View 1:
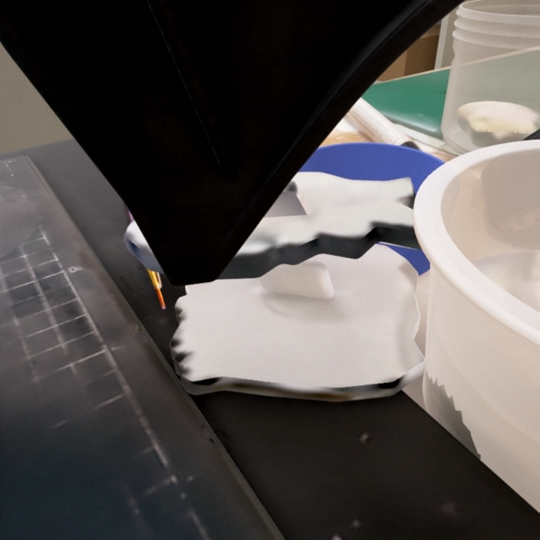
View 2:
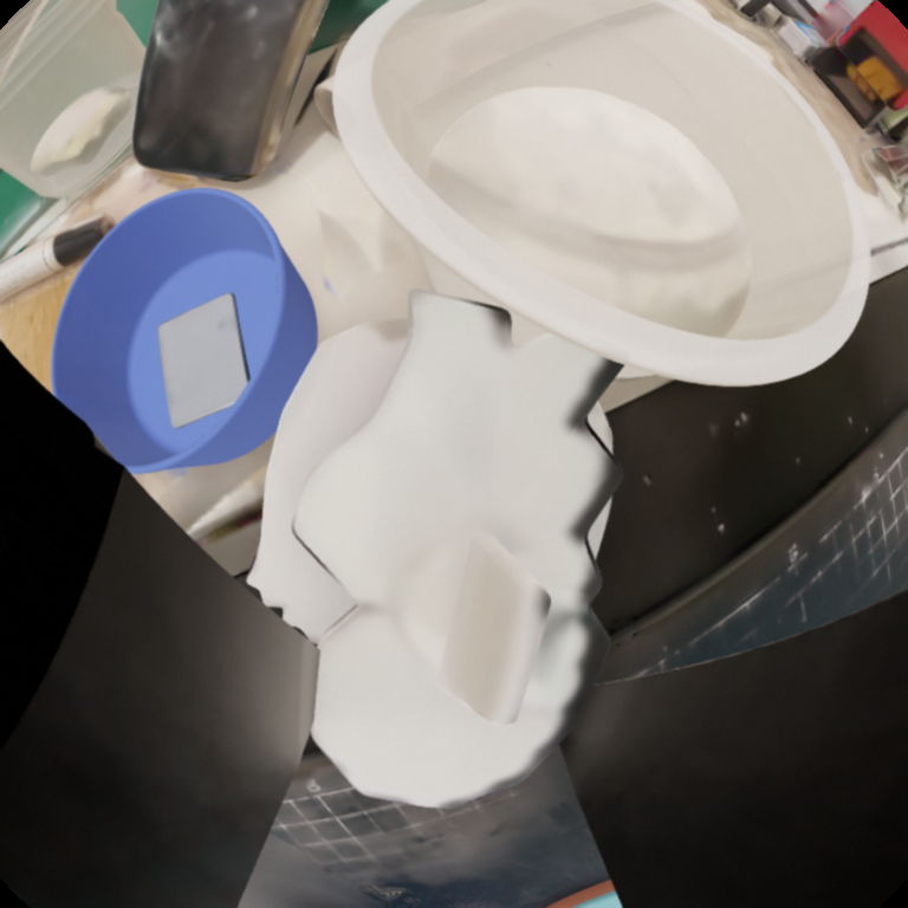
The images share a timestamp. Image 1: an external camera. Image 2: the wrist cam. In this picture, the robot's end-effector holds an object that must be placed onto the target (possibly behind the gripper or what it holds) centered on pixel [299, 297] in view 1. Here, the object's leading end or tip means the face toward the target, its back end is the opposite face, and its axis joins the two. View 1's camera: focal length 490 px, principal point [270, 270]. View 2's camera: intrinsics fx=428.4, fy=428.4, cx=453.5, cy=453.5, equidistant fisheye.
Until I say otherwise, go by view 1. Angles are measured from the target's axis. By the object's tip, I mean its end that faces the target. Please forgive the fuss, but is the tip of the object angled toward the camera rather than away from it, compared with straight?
No
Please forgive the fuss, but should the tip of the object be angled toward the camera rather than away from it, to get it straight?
Yes
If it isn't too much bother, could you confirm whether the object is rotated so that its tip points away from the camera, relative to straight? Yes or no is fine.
Yes
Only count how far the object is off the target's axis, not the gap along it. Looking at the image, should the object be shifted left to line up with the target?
No
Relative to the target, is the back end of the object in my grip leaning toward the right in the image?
No
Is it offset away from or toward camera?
Toward
